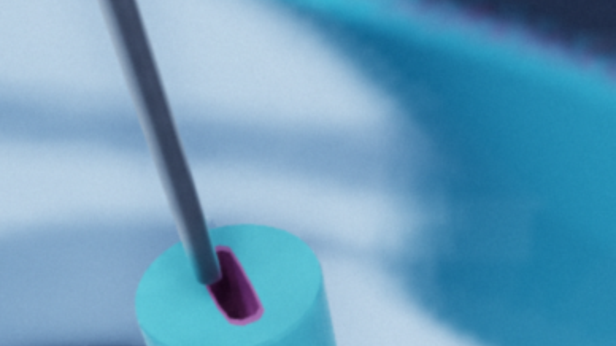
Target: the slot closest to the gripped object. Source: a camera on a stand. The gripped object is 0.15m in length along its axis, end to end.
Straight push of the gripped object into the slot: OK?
Not yet. Shift the gripped object 0.0019 m right and 0.0020 m to the near side. Then slide it straight in.
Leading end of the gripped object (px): (206, 273)
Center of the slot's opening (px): (228, 284)
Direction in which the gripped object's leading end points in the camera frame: [0.07, 0.71, 0.70]
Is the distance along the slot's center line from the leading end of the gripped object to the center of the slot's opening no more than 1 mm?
Yes
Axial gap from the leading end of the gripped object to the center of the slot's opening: 0.0007 m
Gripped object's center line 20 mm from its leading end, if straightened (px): (162, 123)
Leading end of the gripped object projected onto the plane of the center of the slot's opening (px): (207, 277)
